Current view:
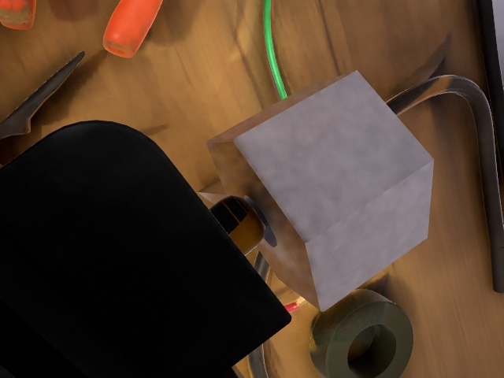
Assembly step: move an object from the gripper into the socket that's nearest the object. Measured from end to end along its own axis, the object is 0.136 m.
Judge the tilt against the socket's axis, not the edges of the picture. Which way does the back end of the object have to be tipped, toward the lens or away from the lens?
Toward the lens
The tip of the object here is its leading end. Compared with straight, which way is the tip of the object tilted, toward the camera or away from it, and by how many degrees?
Toward the camera, 7.6°
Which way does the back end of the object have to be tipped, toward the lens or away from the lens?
Toward the lens
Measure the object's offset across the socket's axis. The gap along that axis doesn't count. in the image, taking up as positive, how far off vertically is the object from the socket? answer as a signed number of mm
+3.2 mm
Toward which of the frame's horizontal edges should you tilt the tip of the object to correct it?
Toward the bottom edge
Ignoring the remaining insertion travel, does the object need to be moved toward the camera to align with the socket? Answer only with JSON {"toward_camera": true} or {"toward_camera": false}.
{"toward_camera": false}
